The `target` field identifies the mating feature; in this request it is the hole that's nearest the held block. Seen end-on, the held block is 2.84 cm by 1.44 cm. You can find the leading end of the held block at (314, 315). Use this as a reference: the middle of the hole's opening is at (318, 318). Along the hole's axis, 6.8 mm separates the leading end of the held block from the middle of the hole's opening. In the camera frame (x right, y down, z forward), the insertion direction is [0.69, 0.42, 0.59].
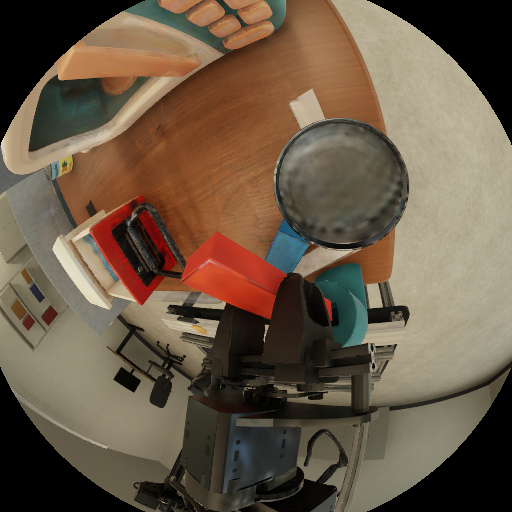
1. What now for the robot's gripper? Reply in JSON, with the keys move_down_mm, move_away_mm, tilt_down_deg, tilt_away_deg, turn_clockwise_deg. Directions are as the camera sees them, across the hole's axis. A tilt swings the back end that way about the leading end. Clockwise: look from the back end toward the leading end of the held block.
{"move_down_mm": 0.3, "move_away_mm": 0.1, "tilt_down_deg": 1, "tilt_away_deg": -6, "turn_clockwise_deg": 1}

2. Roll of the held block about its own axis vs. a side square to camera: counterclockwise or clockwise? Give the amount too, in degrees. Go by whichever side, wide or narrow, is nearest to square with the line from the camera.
Counterclockwise, 33.1 deg

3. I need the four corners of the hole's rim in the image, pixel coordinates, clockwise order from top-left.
(299, 311), (336, 301), (339, 325), (300, 332)

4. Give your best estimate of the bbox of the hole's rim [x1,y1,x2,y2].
[299, 301, 339, 332]

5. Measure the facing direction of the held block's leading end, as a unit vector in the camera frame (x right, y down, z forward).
[0.74, 0.45, 0.50]

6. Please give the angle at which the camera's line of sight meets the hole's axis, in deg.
29.1 deg

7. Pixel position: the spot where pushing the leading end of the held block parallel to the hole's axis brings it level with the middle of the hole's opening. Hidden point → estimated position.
(318, 317)
